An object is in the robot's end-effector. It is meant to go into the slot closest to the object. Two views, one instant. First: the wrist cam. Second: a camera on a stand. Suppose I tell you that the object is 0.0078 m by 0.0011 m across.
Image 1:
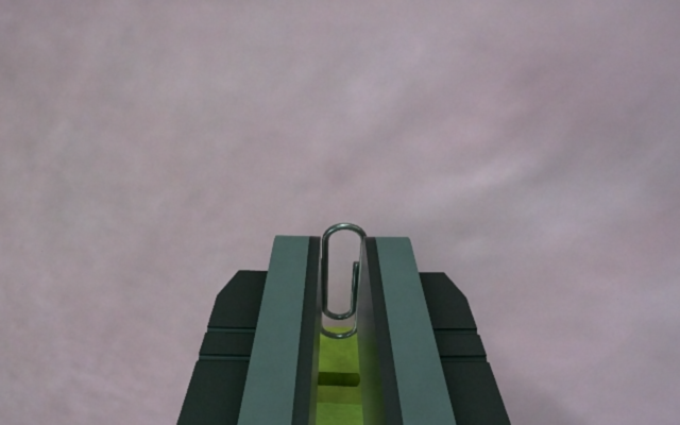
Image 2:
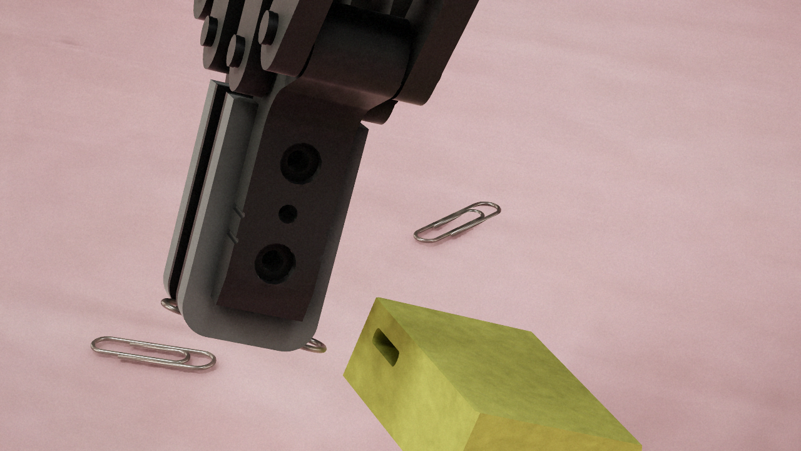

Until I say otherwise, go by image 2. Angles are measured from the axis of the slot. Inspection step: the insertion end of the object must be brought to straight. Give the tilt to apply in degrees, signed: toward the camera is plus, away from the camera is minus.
-12.5°
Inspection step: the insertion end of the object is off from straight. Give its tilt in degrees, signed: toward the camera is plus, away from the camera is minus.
12.5°
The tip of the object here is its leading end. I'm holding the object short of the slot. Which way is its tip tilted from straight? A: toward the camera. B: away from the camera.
A
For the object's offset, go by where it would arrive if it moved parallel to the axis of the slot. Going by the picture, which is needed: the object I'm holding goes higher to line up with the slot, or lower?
higher
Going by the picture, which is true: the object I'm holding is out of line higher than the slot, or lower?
lower
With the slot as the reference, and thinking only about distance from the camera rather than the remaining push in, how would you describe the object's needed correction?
Closer to the camera
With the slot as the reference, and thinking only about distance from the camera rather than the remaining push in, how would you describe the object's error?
Further from the camera than the target
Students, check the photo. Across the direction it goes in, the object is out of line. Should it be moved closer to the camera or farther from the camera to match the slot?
Closer
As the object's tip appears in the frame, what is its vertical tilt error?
Tip tilted down
